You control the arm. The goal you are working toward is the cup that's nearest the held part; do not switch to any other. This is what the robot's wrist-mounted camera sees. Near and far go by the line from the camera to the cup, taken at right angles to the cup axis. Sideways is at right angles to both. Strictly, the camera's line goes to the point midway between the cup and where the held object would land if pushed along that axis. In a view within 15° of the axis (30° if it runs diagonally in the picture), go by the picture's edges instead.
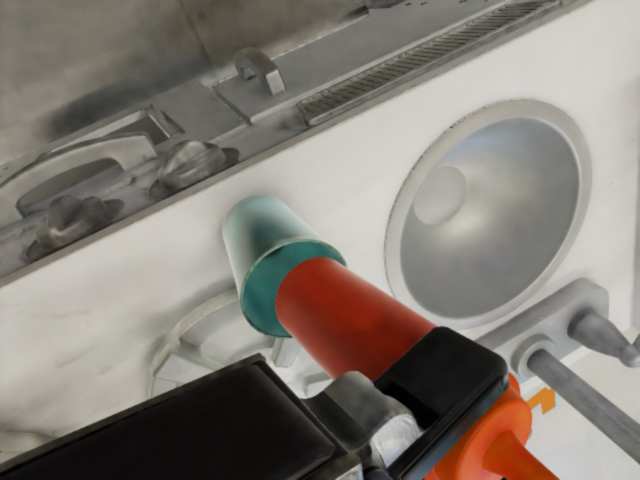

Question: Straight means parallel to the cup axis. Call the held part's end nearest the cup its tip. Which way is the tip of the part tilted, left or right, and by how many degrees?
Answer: Left, 11 degrees
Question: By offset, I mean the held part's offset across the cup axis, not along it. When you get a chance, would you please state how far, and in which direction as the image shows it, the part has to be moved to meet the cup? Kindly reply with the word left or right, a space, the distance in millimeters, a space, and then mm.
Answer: left 4.3 mm
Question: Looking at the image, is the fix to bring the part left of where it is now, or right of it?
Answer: The fix is to bring it left.
